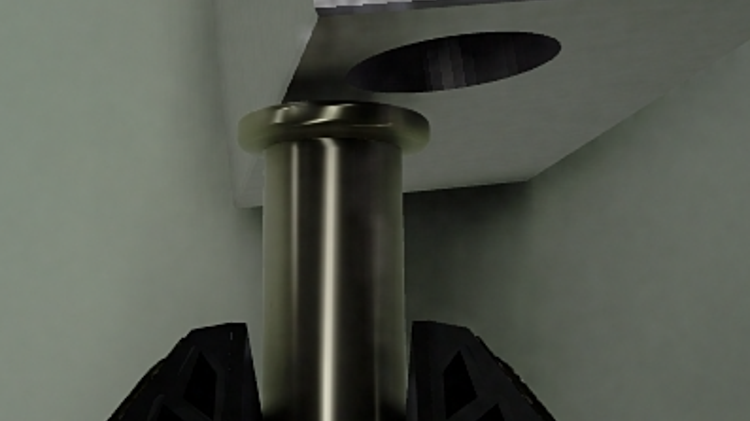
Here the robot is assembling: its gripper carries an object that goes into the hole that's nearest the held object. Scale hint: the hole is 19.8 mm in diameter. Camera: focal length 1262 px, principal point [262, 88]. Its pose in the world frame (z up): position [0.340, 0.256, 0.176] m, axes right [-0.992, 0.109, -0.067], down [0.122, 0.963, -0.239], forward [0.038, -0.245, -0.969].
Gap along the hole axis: 0.0023 m
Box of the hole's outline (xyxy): [346, 31, 561, 93]
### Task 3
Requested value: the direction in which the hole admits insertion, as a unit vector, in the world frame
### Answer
[0.00, -1.00, 0.00]
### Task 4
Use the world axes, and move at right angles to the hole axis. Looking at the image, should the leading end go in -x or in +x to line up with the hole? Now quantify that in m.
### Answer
-x, 0.0115 m
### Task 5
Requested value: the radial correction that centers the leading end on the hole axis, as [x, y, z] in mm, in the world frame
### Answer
[-11.5, 0.0, 7.4]
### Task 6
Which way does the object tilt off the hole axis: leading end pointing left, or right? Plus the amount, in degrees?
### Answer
Right, 7°
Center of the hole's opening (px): [452, 64]
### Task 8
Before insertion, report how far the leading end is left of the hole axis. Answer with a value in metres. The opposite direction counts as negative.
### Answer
+0.0120
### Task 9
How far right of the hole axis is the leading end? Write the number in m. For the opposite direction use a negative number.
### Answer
-0.0120
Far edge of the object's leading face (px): [339, 141]
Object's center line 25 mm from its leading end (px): [333, 383]
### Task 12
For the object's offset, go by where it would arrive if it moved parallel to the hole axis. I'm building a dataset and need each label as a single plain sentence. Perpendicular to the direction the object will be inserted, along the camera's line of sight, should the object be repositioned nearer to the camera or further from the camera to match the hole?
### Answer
It should be repositioned nearer to the camera.
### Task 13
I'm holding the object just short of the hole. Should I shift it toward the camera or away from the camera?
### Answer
I should shift it toward the camera.
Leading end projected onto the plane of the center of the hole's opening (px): [329, 98]
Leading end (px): [332, 121]
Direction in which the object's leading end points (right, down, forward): [0.01, -0.97, 0.25]
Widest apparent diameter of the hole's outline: 217 px
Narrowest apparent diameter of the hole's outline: 53 px
